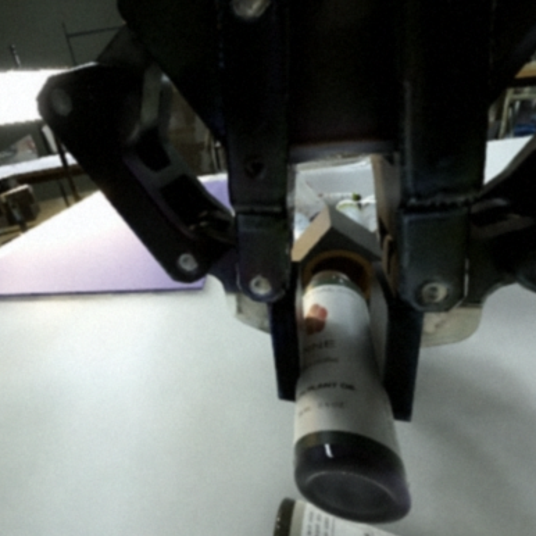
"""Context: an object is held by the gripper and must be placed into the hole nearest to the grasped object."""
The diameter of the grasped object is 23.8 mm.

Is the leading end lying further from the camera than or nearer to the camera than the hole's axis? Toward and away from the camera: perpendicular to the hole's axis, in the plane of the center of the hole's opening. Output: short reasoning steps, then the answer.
Leading end at (330, 286), hole at (338, 280)
Gap along the axis ≈ 7.6 mm
Pushed straight in, it lands at (329, 275)
Its miss has a component of 5.1 px nearer to the camera
Scale that way ≈ 1.95 px/mm
Offset = 5.1 / 1.95 = 2.6 mm
Answer: nearer

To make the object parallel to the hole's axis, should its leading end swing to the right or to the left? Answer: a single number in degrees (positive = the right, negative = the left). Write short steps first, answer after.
Leading end at (330, 286)
50 mm back along its center line: (341, 404)
If it were straight, that would be at (342, 396)
The difference has a component of 2.2 px to the left
At about 4.0 px/mm, that's 2.2 / 4.0 = 0.6 mm
Its back end leans asin(0.6 / 50) = 1° that way, so its leading end points to the right
Answer: -1

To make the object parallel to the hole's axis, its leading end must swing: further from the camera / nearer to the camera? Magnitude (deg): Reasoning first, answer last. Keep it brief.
Leading end at (330, 286)
50 mm back along its center line: (341, 404)
If it were straight, that would be at (342, 396)
The difference has a component of 8.3 px further from the camera
At about 2.7 px/mm, that's 8.3 / 2.7 = 3.1 mm
Its back end leans asin(3.1 / 50) = 4° that way, so its leading end points nearer to the camera
Answer: further, 4°
